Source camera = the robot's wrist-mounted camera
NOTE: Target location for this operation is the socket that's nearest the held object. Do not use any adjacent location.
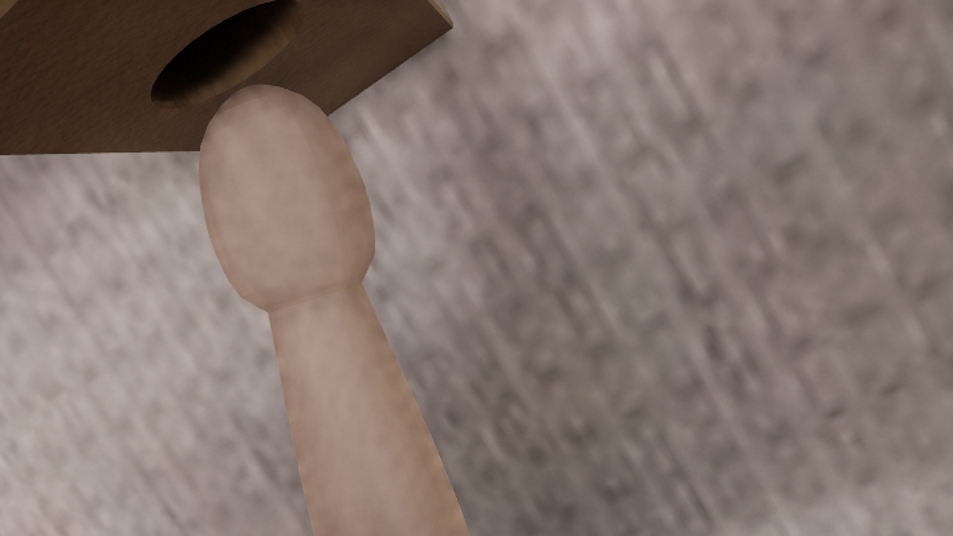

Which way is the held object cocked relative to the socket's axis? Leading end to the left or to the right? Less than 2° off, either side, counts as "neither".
Right
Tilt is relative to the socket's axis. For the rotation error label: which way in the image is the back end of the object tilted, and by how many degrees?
Left, 12°
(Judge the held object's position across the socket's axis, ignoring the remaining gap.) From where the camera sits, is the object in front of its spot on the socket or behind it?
in front
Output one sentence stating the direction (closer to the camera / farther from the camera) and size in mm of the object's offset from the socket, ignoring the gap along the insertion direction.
The object is 1.7 mm closer to the camera.
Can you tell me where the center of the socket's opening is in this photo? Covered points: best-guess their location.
(228, 58)
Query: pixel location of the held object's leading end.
(248, 91)
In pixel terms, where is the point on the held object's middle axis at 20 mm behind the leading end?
(321, 318)
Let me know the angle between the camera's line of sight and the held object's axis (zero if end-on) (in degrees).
75
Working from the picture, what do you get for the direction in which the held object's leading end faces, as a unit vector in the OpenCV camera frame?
[-0.30, -0.94, -0.15]
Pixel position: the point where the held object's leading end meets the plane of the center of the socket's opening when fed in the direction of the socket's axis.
(225, 51)
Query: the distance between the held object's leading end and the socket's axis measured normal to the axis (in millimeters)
1.7
